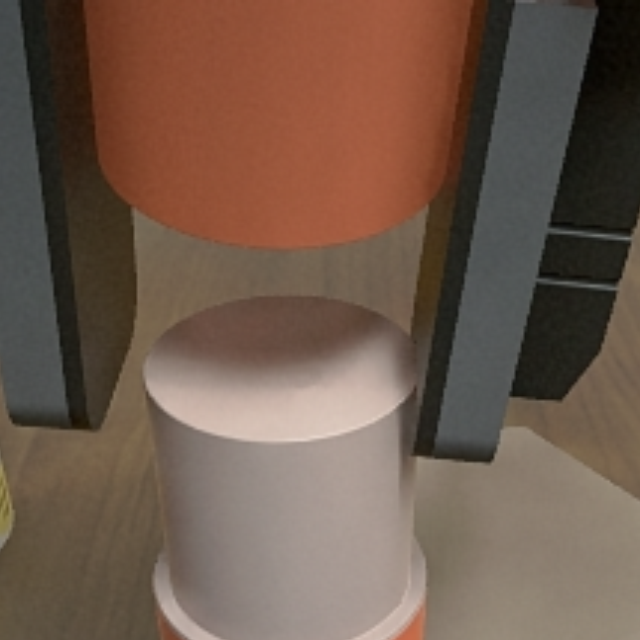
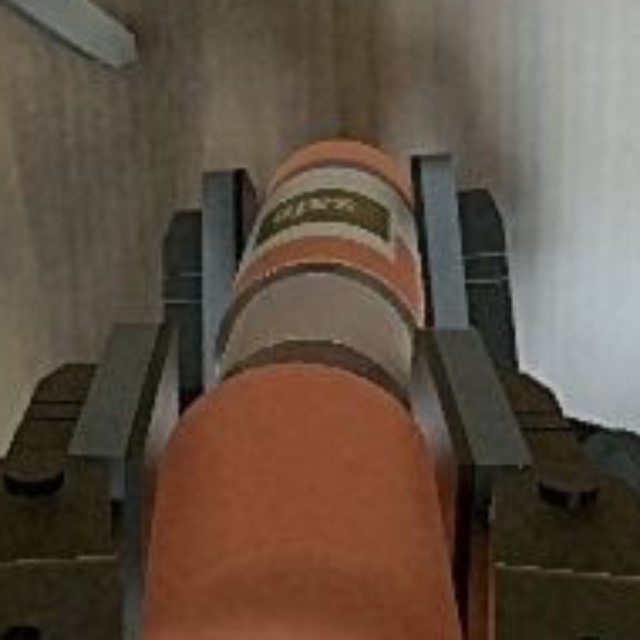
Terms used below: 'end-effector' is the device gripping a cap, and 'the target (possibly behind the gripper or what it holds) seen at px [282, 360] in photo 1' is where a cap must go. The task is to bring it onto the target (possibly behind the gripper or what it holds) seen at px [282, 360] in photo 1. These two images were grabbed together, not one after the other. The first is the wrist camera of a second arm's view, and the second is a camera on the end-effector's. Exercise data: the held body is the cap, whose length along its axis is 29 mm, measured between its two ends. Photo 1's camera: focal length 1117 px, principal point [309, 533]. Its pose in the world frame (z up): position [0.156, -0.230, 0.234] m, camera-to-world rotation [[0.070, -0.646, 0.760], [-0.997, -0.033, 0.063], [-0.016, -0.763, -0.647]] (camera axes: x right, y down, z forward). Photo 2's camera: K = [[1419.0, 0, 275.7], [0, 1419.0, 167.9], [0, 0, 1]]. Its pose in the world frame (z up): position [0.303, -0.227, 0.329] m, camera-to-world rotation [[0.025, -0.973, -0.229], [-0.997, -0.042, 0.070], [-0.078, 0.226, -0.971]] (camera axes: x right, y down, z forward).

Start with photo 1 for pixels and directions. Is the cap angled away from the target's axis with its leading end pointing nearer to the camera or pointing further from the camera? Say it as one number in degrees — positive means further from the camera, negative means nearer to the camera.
9
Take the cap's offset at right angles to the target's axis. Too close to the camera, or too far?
Too far.
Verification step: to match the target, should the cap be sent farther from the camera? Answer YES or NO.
NO
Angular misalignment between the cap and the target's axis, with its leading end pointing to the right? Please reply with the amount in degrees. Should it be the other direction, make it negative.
-4
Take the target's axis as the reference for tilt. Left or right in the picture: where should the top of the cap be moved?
Left
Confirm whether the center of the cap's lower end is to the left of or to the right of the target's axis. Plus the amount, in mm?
0 mm
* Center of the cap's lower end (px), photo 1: [273, 148]
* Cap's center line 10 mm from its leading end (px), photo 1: [277, 20]
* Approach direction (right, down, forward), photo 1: [0.02, 0.76, 0.65]
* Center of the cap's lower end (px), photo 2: [296, 483]
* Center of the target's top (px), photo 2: [309, 440]
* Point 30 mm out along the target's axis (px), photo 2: [290, 577]
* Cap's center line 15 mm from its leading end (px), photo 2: [298, 580]
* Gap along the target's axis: 17 mm
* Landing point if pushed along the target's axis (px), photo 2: [306, 413]
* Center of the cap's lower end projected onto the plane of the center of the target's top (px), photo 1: [280, 341]
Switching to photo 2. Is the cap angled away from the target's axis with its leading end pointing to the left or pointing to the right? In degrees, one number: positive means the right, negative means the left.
-5
